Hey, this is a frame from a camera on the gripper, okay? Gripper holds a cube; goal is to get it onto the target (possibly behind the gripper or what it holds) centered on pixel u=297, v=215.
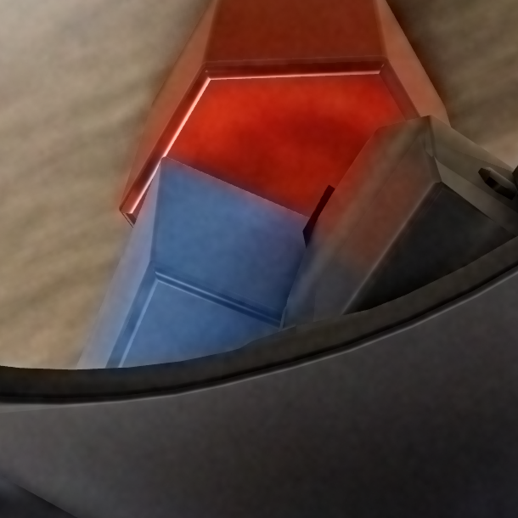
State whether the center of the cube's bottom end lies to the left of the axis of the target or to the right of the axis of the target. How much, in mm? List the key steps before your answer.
Leading end at (250,340), target at (297,215)
Gap along the axis ≈ 31.9 mm
Pushed straight on, it lands at (259,212)
Its miss has a component of 38.3 px left
Scale that way ≈ 8.23 px/mm
Offset = 38.3 / 8.23 = 4.7 mm
Answer: left, 4.7 mm
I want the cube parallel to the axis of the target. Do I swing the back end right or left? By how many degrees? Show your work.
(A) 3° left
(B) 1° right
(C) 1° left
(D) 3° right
Leading end at (250,340)
10 mm back along its center line: (253,383)
If it were straight, that would be at (246,393)
The difference has a component of 6.2 px right
At about 10.79 px/mm, that's 6.2 / 10.79 = 0.6 mm
Its back end leans asin(0.6 / 10) = 3° that way, so its leading end points left
Answer: A
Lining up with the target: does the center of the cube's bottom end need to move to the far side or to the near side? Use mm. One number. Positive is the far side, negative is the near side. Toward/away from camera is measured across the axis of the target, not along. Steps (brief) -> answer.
Leading end at (250,340), target at (297,215)
Gap along the axis ≈ 31.9 mm
Pushed straight on, it lands at (259,212)
Its miss has a component of 1.7 px to the near side
Scale that way ≈ 7.65 px/mm
Offset = 1.7 / 7.65 = 0.2 mm
Answer: 0.2
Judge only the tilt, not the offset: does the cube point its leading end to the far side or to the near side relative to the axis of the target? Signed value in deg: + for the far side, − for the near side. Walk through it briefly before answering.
If it were straight, the cube would be seen about 29° from end-on
It's seen about 23° from end-on
Its back end leans 29 - 23 = 6° to the near side, so its leading end points to the far side
Answer: 6
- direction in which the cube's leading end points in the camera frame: [-0.06, -0.45, 0.89]
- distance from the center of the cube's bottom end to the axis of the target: 4.7 mm
